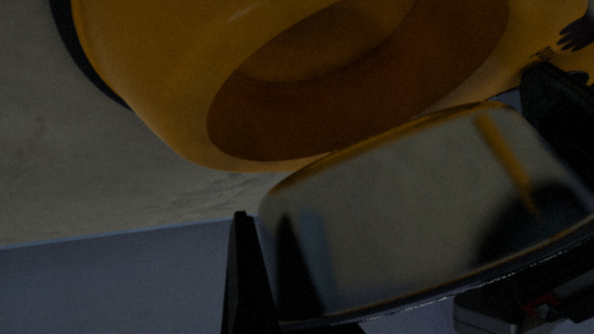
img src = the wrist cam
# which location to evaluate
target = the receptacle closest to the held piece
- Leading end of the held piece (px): (373, 156)
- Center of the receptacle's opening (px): (353, 98)
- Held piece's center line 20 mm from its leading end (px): (392, 201)
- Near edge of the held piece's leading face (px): (363, 135)
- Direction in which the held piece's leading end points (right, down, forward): [-0.35, -0.92, 0.18]
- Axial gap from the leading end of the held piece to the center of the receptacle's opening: 0.027 m
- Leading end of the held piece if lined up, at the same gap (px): (377, 154)
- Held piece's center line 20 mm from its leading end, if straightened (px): (391, 201)
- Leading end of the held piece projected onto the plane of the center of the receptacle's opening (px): (350, 99)
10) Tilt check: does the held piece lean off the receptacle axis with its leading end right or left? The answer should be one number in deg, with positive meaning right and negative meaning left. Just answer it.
-1
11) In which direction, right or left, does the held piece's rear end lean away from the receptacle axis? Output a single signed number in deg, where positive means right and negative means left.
1
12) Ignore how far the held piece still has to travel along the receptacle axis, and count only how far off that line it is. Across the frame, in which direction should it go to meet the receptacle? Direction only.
right
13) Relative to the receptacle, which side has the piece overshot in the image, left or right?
Left
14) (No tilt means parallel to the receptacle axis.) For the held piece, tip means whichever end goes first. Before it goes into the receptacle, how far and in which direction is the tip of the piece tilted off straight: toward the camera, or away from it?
6° toward the camera
